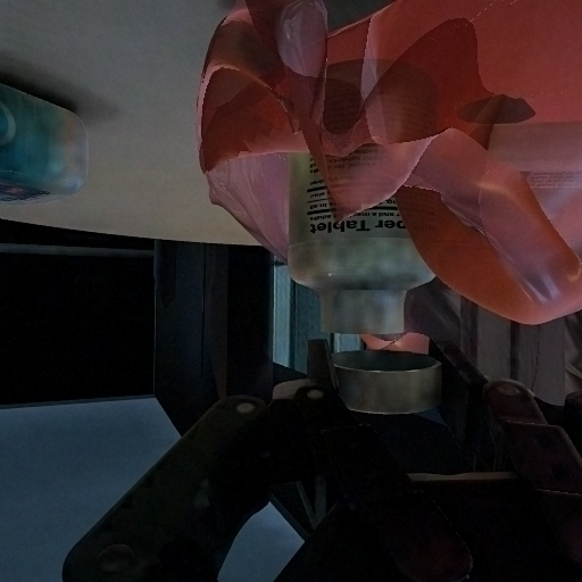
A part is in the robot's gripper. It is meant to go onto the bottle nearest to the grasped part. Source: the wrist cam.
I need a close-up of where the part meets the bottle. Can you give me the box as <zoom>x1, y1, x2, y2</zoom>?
<zoom>250, 250, 470, 470</zoom>
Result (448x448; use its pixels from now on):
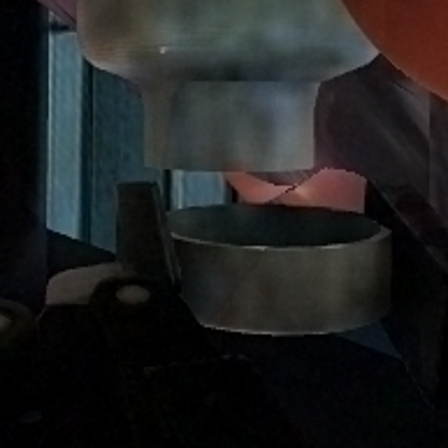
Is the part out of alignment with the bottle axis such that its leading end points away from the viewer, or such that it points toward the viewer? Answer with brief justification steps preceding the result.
Leading end at (268, 223)
10 mm back along its center line: (268, 282)
If it were straight, that would be at (268, 283)
The difference has a component of 0.8 px away from the viewer
At about 1.13 px/mm, that's 0.8 / 1.13 = 0.7 mm
Its tail end leans asin(0.7 / 10) = 4° that way, so its leading end points toward the viewer
Answer: Toward
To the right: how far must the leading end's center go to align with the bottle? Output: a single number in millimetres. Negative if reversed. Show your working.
Leading end at (268, 223), bottle at (228, 165)
Gap along the axis ≈ 8.5 mm
Pushed straight on, it lands at (268, 172)
Its miss has a component of 39.6 px to the right
Scale that way ≈ 5.77 px/mm
Offset = 39.6 / 5.77 = 6.9 mm
Answer: -6.9
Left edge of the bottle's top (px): (144, 164)
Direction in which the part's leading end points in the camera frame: [-0.01, -1.00, -0.05]
